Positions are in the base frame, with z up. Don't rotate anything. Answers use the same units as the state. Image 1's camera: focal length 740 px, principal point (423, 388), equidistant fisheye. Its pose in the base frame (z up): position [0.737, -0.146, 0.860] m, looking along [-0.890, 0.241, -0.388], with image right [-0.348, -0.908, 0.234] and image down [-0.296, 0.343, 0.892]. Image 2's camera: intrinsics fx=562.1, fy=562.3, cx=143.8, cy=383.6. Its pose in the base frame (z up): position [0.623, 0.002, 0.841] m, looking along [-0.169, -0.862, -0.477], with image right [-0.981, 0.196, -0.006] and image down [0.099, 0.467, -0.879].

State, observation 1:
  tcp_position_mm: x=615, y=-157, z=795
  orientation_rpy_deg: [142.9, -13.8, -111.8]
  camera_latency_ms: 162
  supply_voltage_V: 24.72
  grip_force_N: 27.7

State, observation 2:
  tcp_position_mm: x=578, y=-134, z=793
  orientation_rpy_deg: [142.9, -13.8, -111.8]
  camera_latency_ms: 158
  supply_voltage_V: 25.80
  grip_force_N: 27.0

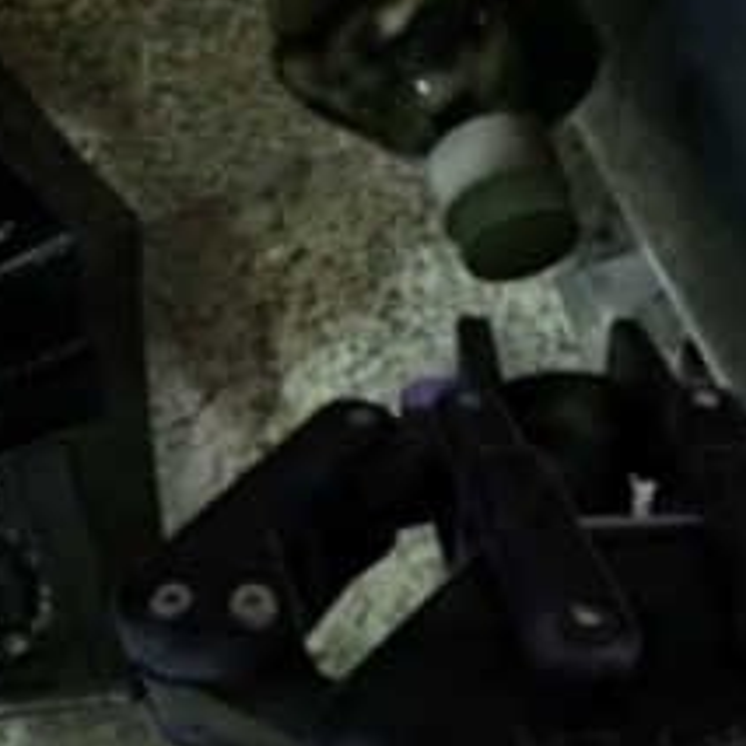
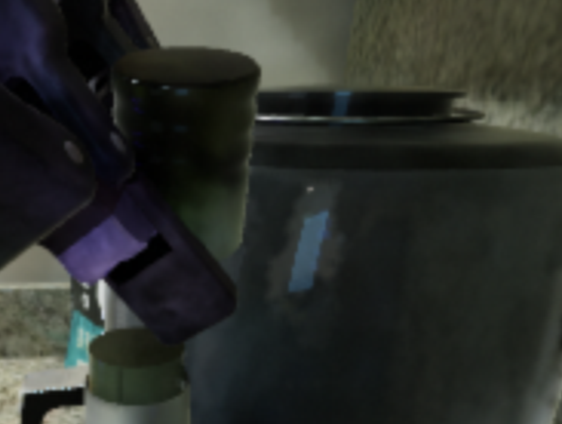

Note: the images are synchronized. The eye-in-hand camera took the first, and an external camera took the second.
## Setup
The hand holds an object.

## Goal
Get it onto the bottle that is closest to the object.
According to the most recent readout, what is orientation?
[142.9, -13.8, -111.8]
